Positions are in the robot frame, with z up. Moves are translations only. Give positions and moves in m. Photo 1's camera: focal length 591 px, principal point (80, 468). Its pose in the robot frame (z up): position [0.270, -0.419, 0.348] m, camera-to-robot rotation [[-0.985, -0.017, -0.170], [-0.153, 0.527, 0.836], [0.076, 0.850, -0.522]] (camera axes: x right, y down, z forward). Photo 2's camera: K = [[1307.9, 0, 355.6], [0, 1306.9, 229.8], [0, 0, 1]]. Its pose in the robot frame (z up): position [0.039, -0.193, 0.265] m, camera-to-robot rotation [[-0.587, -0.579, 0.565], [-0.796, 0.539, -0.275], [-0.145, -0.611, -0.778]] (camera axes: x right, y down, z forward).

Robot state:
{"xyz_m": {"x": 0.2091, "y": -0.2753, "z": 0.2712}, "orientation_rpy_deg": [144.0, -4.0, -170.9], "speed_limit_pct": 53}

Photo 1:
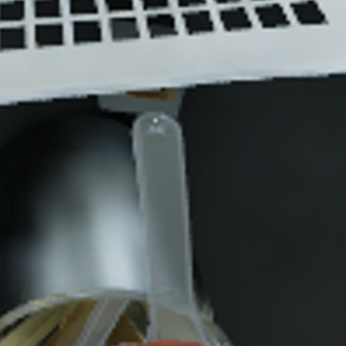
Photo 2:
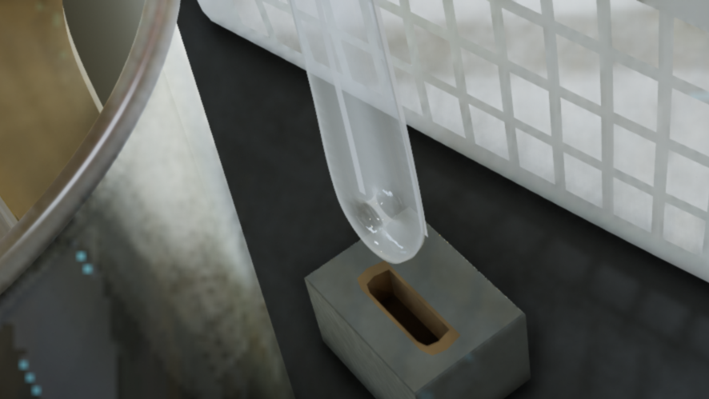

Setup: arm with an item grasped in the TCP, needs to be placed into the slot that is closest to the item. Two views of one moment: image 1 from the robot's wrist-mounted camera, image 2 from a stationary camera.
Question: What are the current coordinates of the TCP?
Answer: {"x": 0.2091, "y": -0.2753, "z": 0.2712}
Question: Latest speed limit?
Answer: 53%
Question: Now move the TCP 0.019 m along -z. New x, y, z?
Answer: {"x": 0.2091, "y": -0.2753, "z": 0.2522}
